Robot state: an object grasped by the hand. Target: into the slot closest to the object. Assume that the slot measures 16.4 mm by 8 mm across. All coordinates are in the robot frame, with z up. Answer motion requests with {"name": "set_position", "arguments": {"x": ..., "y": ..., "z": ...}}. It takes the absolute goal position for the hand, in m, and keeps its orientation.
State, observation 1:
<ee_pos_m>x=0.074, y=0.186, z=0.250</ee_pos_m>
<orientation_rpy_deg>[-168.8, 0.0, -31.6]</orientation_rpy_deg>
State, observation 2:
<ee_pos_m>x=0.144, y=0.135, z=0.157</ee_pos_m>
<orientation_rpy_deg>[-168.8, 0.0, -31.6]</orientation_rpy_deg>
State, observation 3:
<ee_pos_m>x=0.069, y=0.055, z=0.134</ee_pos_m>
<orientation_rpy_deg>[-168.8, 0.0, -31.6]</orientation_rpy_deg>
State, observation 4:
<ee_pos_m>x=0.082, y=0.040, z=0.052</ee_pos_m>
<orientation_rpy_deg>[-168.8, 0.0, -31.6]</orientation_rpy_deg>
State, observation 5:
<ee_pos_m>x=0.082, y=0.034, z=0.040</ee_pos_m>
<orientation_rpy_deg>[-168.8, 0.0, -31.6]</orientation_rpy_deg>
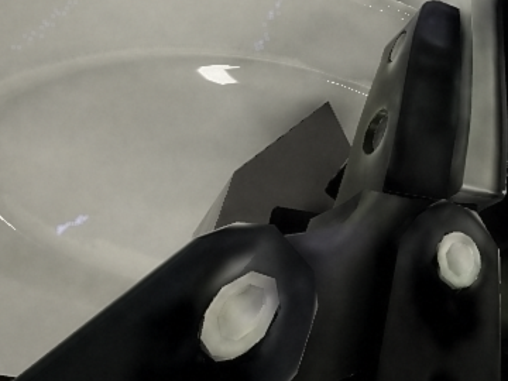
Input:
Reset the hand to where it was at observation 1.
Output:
{"name": "set_position", "arguments": {"x": 0.074, "y": 0.186, "z": 0.250}}
